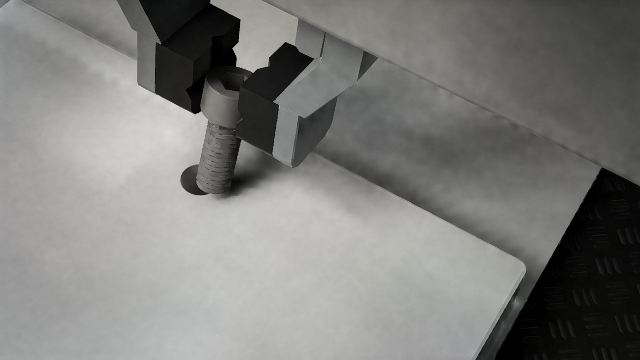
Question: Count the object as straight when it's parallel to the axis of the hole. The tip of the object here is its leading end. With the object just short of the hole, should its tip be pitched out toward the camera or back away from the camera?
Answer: Back away from the camera

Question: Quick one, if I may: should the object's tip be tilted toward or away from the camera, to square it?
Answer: Away

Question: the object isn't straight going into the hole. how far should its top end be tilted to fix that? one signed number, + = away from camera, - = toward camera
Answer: -14°

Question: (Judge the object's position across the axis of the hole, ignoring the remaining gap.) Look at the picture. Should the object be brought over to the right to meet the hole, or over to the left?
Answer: left

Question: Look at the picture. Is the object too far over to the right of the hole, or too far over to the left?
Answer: right

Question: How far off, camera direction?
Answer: 2.5 mm too close to the camera.

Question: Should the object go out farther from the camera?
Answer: Yes

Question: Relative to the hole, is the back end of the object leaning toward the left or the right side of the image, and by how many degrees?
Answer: Toward the right side, 10 degrees

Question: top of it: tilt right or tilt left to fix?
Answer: left
